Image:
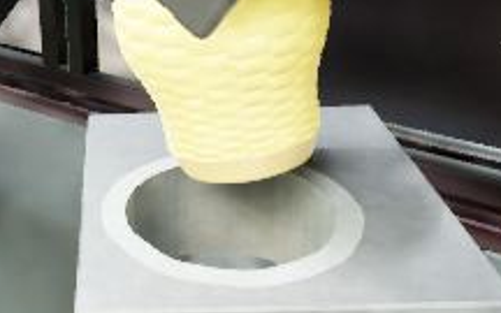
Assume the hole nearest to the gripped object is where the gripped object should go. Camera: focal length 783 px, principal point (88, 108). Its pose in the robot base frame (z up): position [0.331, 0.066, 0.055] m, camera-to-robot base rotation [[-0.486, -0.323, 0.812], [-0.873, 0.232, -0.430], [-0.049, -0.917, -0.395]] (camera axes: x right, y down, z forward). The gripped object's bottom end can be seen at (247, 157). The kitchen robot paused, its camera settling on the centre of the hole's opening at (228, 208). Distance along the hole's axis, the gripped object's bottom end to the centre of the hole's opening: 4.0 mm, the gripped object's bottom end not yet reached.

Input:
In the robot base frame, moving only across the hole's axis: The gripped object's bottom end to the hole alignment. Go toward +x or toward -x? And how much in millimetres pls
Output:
-x, 7.8 mm

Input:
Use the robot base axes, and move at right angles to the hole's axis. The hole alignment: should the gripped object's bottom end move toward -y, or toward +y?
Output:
+y

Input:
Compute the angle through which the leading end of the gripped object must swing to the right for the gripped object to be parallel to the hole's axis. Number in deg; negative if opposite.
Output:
-12

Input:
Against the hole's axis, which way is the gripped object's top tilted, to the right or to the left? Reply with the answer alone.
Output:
left

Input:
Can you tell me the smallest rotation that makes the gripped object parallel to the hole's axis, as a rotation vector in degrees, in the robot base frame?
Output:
[5, -12, 0]

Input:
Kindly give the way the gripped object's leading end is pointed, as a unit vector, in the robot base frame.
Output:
[-0.20, -0.09, -0.97]

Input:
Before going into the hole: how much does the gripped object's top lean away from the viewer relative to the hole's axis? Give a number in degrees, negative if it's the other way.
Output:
6

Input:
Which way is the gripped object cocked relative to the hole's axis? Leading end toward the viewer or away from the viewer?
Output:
toward

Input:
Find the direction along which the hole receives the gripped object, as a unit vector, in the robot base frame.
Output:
[0.00, 0.00, -1.00]

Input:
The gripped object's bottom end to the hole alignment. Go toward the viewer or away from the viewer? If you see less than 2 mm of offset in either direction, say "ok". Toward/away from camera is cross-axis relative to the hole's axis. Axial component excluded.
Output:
toward

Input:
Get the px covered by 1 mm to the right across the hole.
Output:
5.7

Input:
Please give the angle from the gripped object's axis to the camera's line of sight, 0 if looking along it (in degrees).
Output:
69 degrees

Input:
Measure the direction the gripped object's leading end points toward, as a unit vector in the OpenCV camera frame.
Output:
[0.23, 0.94, 0.26]

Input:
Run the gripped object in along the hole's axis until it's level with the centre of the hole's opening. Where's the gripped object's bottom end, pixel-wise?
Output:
(247, 176)
